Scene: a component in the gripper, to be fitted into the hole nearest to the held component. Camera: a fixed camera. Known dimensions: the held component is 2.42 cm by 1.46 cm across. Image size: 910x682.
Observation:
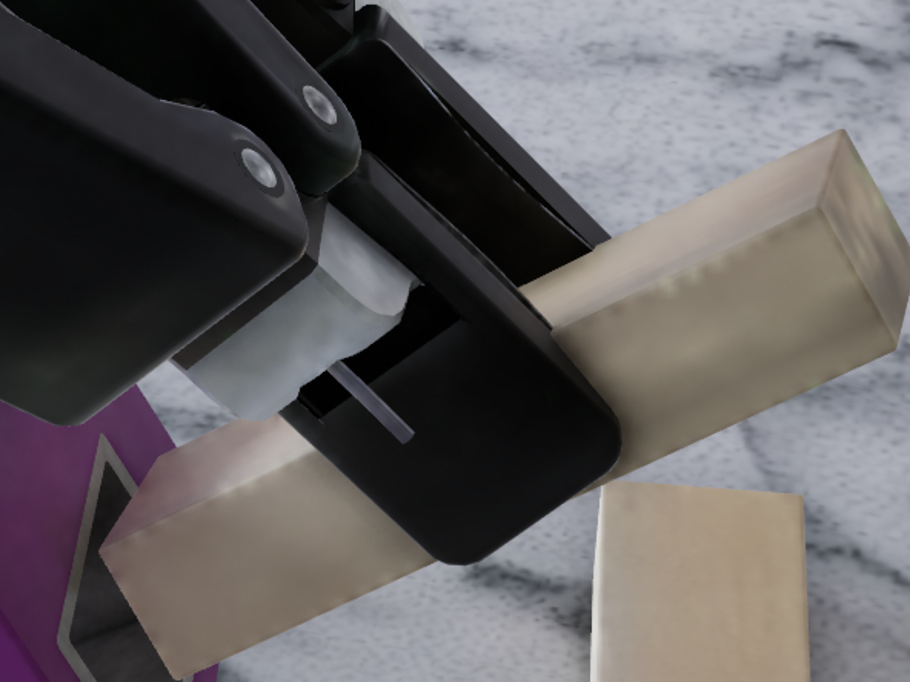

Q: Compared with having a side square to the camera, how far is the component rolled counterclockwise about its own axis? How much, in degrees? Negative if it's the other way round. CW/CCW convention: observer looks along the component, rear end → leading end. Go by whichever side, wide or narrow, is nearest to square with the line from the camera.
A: 14

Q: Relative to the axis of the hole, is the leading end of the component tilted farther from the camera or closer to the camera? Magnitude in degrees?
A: Farther, 1°

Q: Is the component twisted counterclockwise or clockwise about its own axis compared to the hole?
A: Clockwise

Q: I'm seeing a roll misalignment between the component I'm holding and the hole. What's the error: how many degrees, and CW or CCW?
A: 16° CW

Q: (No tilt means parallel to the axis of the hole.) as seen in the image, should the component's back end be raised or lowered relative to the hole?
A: it should be lowered.

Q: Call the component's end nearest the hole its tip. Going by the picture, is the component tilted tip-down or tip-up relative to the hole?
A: tip-down

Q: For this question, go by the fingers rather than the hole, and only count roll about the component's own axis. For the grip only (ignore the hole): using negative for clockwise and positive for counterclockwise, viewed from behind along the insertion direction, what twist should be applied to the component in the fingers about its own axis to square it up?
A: 15°

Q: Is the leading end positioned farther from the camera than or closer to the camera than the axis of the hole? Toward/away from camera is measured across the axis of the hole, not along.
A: Closer
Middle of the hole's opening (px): (134, 618)
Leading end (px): (165, 567)
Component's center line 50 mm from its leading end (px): (625, 350)
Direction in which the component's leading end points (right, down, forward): [-0.84, 0.43, 0.33]
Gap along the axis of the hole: 5.2 mm
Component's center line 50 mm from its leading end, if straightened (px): (645, 390)
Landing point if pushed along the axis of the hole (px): (117, 584)
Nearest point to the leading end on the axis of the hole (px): (182, 600)
